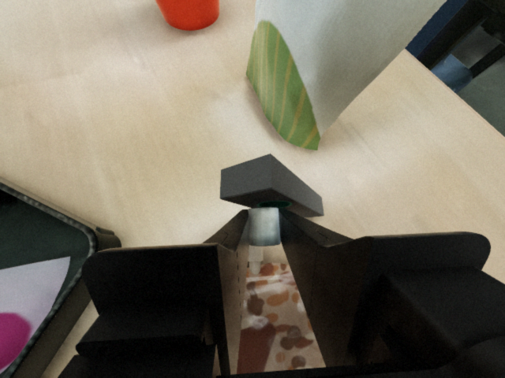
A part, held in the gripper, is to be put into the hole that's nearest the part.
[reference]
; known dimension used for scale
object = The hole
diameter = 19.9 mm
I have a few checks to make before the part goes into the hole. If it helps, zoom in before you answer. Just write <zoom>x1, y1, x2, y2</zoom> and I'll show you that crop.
<zoom>210, 170, 310, 270</zoom>
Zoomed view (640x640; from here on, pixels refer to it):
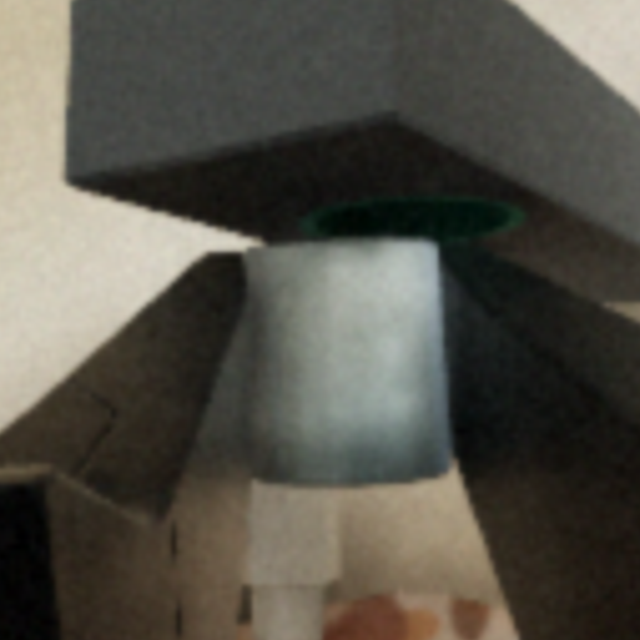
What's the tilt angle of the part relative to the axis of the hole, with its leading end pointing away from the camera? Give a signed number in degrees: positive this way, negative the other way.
-6
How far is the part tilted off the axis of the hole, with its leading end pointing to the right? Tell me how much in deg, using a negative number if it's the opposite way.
-1
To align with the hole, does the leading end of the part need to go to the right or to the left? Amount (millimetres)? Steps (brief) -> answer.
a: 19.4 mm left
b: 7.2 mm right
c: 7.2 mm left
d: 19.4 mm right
Leading end at (339, 245), hole at (411, 222)
Gap along the axis ≈ 3.0 mm
Pushed straight in, it lands at (338, 215)
Its miss has a component of 72.7 px to the left
Scale that way ≈ 10.09 px/mm
Offset = 72.7 / 10.09 = 7.2 mm
Answer: b
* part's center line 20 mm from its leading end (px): (349, 460)
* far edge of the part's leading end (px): (342, 254)
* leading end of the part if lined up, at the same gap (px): (412, 251)
